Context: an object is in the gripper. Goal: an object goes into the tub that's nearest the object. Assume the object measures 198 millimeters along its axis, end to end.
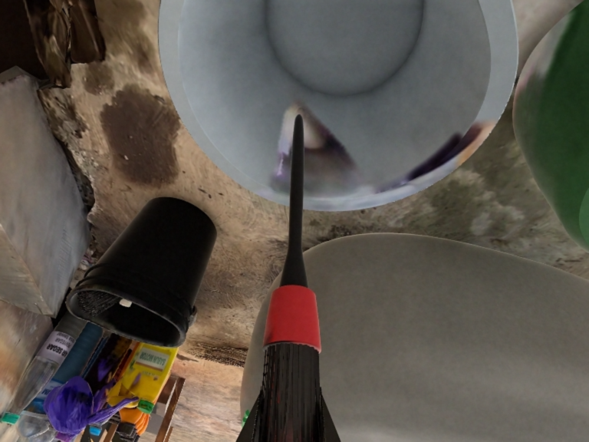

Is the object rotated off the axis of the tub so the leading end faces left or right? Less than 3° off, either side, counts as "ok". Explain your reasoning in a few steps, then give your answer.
Leading end at x=299, y=116
50 mm back along its center line: x=297, y=169
If it were straight, that would be at x=283, y=161
The difference has a component of 16.2 px right
At about 1.71 px/mm, that's 16.2 / 1.71 = 9.5 mm
Its back end leans asin(9.5 / 50) = 11° that way, so its leading end points left
So: left

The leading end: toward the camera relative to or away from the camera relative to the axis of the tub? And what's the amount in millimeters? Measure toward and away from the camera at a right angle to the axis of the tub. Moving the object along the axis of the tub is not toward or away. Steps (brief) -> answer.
Leading end at x=299, y=116, tub at x=321, y=93
Gap along the axis ≈ 16.8 mm
Pushed straight in, it lands at x=303, y=104
Its miss has a component of 15.7 px away from the camera
Scale that way ≈ 1.33 px/mm
Offset = 15.7 / 1.33 = 11.8 mm
So: away, 11.8 mm

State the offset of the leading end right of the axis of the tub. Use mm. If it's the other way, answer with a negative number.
-9.8

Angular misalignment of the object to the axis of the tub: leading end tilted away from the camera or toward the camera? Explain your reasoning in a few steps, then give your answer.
Leading end at x=299, y=116
50 mm back along its center line: x=297, y=169
If it were straight, that would be at x=283, y=161
The difference has a component of 5.0 px away from the camera
At about 1.33 px/mm, that's 5.0 / 1.33 = 3.8 mm
Its back end leans asin(3.8 / 50) = 4° that way, so its leading end points toward the camera
So: toward

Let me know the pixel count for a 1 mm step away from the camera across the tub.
1.4

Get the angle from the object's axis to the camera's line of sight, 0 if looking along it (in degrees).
37°

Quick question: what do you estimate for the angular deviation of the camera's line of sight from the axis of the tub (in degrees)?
28°

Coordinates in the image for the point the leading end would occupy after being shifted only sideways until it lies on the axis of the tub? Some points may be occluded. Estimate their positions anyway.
x=318, y=106
